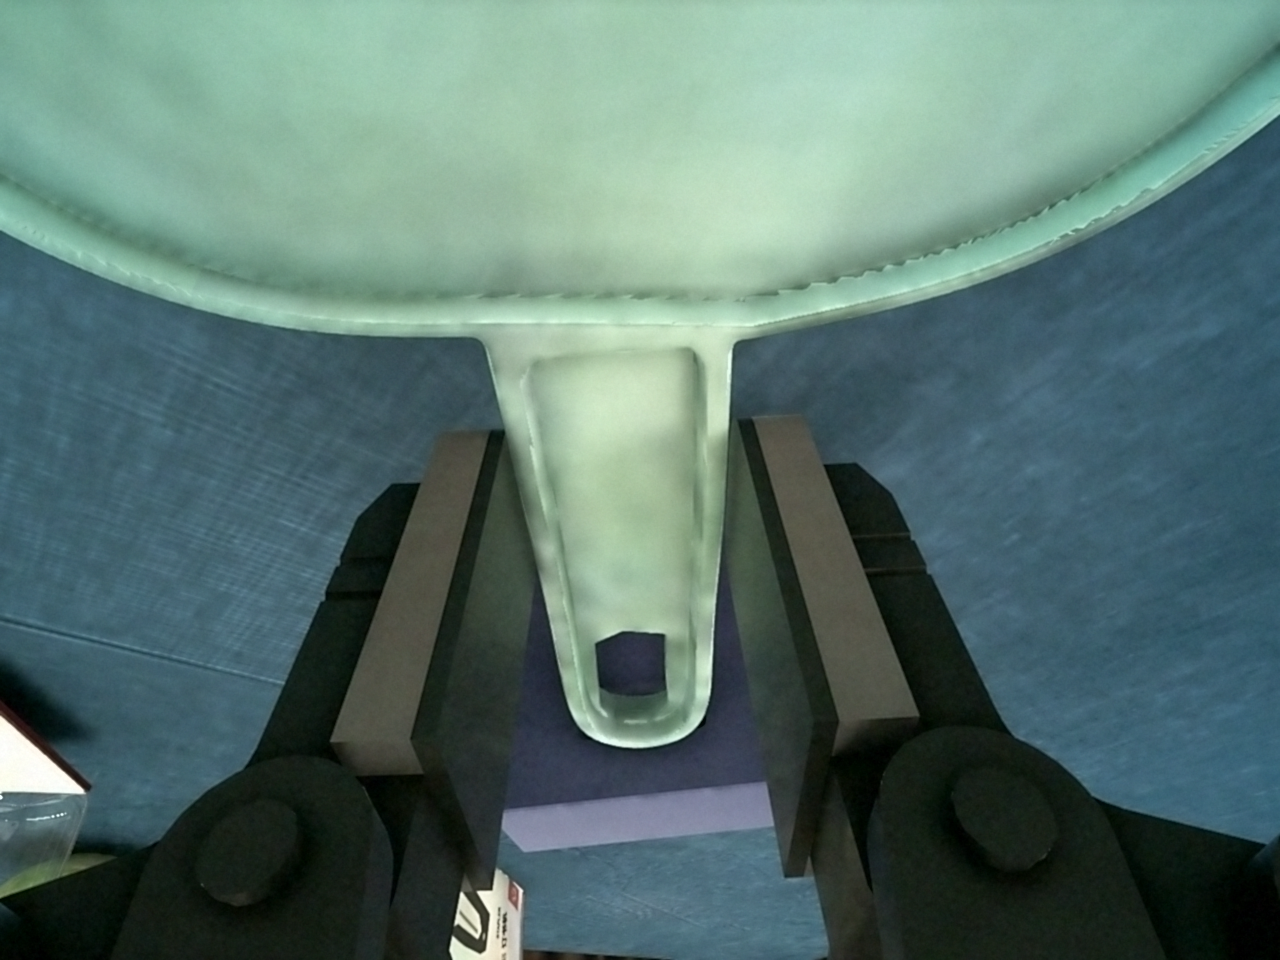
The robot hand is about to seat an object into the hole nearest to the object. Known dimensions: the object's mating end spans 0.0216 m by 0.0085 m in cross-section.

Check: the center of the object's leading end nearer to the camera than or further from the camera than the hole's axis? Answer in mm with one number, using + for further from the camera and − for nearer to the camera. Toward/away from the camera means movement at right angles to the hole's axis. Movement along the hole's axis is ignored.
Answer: -4.0
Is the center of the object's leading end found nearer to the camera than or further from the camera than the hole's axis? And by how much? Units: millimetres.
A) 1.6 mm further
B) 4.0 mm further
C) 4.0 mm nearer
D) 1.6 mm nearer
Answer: C
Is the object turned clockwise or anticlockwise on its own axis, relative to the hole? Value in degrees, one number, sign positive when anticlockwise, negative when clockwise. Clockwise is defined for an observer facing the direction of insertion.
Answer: -2
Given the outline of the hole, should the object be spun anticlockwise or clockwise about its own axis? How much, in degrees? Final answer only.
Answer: 2° anticlockwise
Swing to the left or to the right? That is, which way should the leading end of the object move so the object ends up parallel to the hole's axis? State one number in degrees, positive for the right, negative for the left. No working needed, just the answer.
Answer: 6
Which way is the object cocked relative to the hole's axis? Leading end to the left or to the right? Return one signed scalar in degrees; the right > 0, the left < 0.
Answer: -6
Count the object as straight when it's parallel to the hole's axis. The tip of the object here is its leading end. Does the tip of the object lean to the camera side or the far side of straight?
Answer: It leans to the camera side, by 3°.
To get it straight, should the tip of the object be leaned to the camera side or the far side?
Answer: Lean it 3° to the far side.
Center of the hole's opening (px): [639, 708]
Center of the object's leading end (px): [640, 726]
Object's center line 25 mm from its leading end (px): [633, 641]
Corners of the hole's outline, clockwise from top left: [576, 690], [700, 676], [706, 726], [576, 741]
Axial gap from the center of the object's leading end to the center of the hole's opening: 2.1 mm
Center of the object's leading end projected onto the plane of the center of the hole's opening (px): [642, 731]
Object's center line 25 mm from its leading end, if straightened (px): [616, 655]
